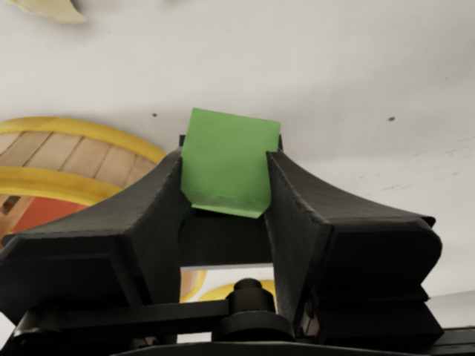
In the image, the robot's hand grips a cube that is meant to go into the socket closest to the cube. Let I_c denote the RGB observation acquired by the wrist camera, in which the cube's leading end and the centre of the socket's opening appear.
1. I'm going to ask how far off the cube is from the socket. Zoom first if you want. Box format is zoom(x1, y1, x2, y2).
zoom(150, 100, 330, 280)
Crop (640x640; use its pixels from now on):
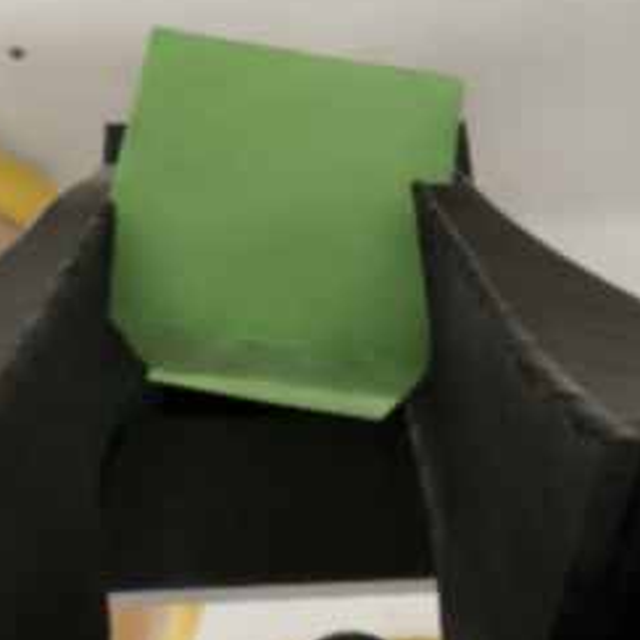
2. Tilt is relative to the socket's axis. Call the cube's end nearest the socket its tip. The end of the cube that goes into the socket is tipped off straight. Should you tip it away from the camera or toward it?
toward
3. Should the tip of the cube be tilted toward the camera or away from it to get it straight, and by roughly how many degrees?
Toward the camera, 6°
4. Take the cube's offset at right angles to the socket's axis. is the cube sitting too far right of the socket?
no
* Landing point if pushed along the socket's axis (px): (275, 286)
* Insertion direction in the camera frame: [-0.05, 0.39, 0.92]
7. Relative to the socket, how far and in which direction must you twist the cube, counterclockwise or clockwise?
Twist it 11° counterclockwise.
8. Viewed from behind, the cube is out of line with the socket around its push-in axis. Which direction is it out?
Clockwise
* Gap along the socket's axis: 1.9 mm
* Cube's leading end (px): (275, 281)
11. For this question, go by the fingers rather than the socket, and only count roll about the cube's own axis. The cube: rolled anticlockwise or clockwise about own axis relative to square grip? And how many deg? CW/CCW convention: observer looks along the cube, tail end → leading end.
11 deg clockwise
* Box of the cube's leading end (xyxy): [127, 152, 413, 422]
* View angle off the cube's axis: 17 deg
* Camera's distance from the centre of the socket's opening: 12.5 cm
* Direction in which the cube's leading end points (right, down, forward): [-0.04, 0.30, 0.95]
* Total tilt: 6 deg
